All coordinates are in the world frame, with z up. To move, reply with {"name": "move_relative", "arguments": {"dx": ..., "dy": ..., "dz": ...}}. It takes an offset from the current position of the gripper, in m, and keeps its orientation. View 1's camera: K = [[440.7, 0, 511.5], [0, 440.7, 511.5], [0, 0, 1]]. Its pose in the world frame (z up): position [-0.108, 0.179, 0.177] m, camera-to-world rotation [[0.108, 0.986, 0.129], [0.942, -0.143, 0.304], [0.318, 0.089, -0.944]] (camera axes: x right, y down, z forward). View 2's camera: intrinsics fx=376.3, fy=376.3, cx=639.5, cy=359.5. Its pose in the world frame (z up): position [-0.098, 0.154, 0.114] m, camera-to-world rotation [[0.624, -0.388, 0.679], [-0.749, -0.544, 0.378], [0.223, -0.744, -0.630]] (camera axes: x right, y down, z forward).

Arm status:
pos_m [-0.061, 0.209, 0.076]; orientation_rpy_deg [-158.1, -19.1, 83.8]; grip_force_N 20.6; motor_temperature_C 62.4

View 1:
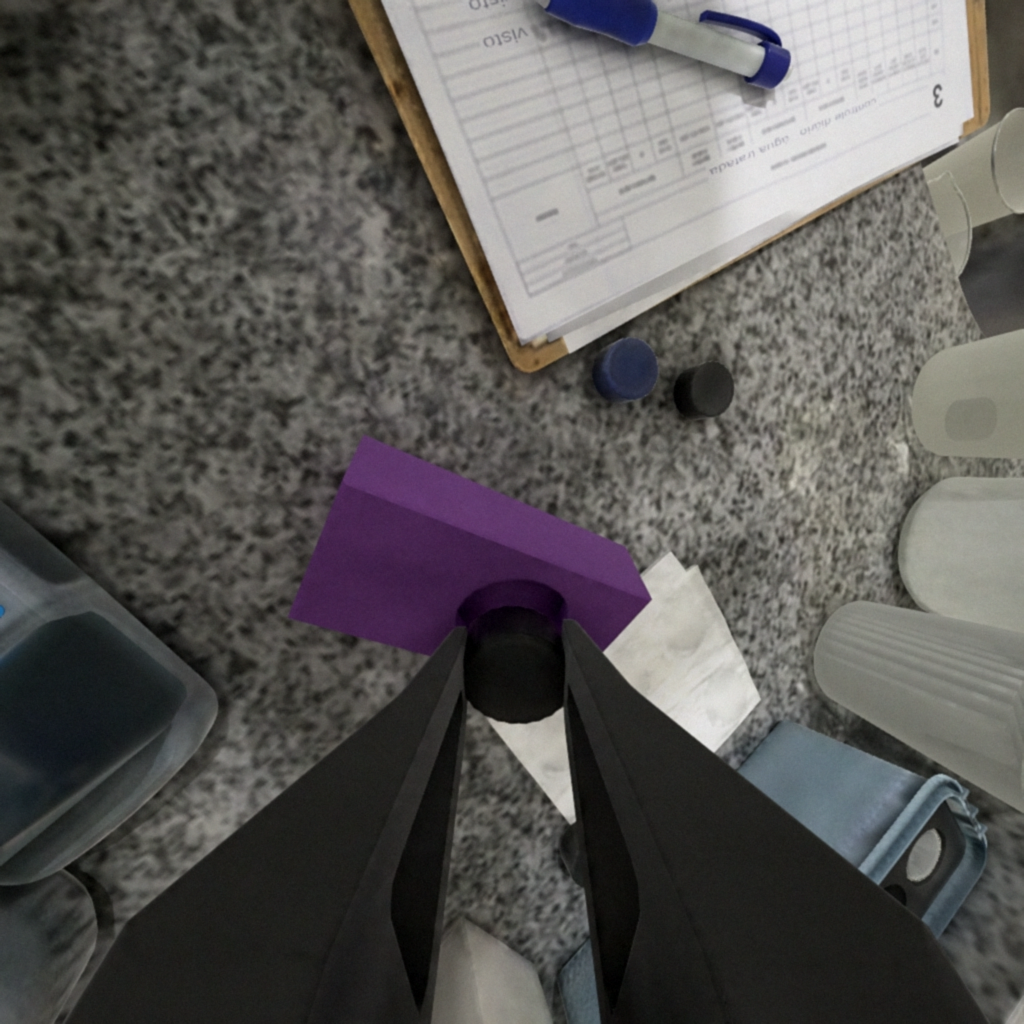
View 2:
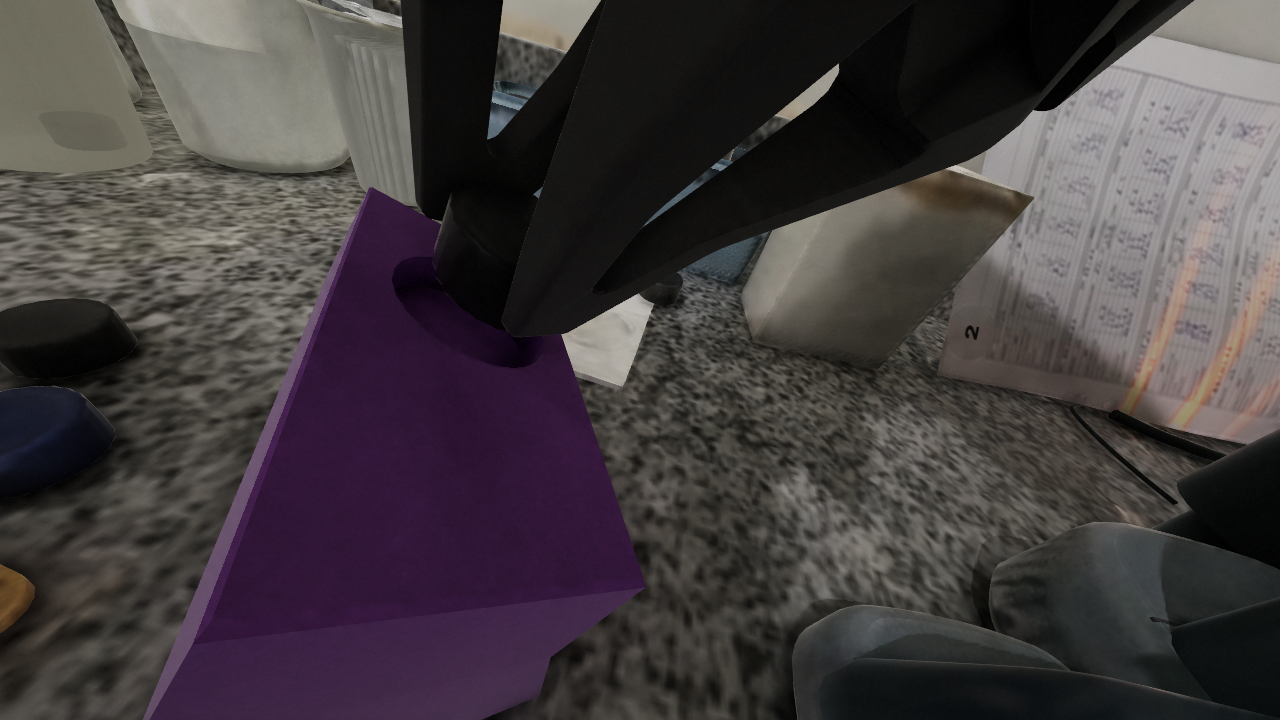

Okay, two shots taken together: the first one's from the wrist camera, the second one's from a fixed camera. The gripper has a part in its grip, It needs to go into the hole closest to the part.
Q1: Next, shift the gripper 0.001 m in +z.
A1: {"name": "move_relative", "arguments": {"dx": 0.000, "dy": 0.000, "dz": 0.001}}
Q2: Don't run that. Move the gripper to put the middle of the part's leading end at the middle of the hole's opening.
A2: {"name": "move_relative", "arguments": {"dx": -0.005, "dy": 0.002, "dz": -0.006}}
